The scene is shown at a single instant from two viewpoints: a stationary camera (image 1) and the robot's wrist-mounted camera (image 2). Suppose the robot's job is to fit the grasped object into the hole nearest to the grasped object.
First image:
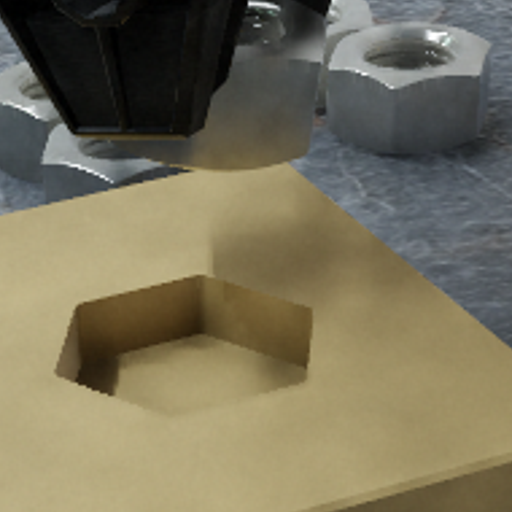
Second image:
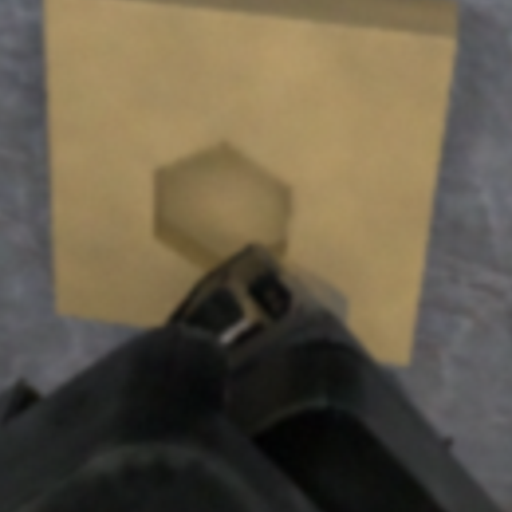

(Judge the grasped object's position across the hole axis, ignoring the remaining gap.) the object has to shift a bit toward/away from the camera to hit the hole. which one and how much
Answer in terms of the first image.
toward, 18.1 mm

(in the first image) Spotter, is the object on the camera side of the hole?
No

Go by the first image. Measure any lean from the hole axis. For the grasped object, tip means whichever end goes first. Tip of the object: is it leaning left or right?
Left.

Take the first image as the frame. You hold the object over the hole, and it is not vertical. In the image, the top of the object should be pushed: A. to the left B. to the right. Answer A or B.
A

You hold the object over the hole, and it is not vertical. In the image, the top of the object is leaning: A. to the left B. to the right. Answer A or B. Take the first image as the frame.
B

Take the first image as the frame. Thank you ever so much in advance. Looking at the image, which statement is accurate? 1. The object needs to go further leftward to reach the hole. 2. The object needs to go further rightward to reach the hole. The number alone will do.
1

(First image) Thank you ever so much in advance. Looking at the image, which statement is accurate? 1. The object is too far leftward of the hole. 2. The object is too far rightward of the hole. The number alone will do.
2
